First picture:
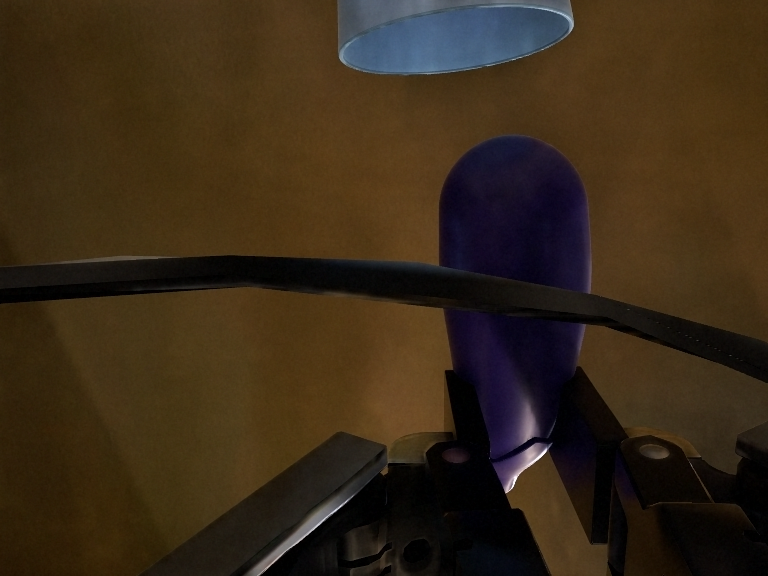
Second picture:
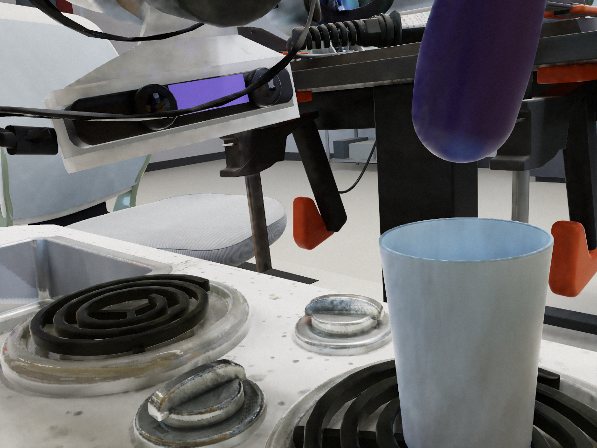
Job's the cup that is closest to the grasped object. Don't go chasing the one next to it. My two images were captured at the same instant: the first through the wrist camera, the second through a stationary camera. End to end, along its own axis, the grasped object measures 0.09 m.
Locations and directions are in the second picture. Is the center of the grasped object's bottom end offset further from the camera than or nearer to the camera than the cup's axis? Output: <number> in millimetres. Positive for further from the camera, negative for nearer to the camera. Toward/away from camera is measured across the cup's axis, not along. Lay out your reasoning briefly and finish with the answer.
The second picture: leading end at (453, 159), cup at (462, 236)
The first picture: leading end at (509, 136), cup at (454, 45)
Let g be the gap along the axis, d the offset away from the second picture's camera, and s the offset to the right in the second picture
s ≈ -2.3 mm
In the second picture it looks 23.4 mm out along the axis: 0.96 g + 0.26 d = 23.4
In the first picture it looks 8.8 mm across the axis (right is positive): 0.86 d + 0.51 s = 8.8
Solving: g = 21.2 mm, d = 11.6 mm
Answer: 11.6
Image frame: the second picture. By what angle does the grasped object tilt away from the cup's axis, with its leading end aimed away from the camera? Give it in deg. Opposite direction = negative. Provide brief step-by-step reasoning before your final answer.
If it were straight, the grasped object would be seen about 83° from end-on
It's seen about 70° from end-on
Its tail end leans 83 - 70 = 13° nearer to the camera, so its leading end points further from the camera
Answer: 13
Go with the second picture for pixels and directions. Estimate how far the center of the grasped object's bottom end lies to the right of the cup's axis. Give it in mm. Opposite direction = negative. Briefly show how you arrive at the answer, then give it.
Leading end at (453, 159), cup at (462, 236)
Gap along the axis ≈ 21.0 mm
Pushed straight in, it lands at (454, 226)
Its miss has a component of 8.0 px to the left
Scale that way ≈ 3.45 px/mm
Offset = 8.0 / 3.45 = 2.3 mm
Answer: -2.3
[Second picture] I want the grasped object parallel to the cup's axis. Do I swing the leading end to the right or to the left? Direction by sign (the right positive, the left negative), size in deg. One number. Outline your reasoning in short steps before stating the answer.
Leading end at (453, 159)
30 mm back along its center line: (479, 58)
If it were straight, that would be at (451, 56)
The difference has a component of 27.5 px to the right
At about 3.7 px/mm, that's 27.5 / 3.7 = 7.4 mm
Its tail end leans asin(7.4 / 30) = 14° that way, so its leading end points to the left
Answer: 14
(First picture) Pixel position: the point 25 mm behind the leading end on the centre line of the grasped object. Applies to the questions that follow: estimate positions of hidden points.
(511, 255)
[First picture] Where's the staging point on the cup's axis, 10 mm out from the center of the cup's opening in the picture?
(459, 93)
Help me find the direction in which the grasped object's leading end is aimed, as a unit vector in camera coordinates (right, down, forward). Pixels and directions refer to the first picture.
[-0.08, -0.92, -0.37]
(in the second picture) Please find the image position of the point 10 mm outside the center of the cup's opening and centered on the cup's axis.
(461, 202)
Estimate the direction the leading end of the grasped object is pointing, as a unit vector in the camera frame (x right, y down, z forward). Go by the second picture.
[-0.10, 0.87, 0.48]
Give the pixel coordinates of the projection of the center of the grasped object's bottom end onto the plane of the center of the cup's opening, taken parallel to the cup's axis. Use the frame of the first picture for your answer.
(498, 28)
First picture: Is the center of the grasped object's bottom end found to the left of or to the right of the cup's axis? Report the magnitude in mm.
9.1 mm right
